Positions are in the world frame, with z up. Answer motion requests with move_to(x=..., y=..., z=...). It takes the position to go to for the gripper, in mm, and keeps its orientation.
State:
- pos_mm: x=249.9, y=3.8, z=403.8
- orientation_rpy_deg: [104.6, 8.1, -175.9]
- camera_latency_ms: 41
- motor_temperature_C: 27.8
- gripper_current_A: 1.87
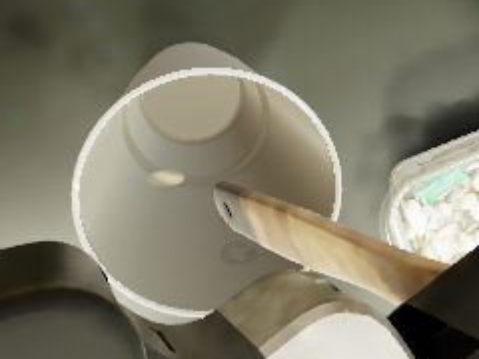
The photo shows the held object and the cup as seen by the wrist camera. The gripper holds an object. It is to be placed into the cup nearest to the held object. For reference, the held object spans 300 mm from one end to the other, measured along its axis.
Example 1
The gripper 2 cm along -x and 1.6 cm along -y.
move_to(x=229.9, y=-12.2, z=403.8)
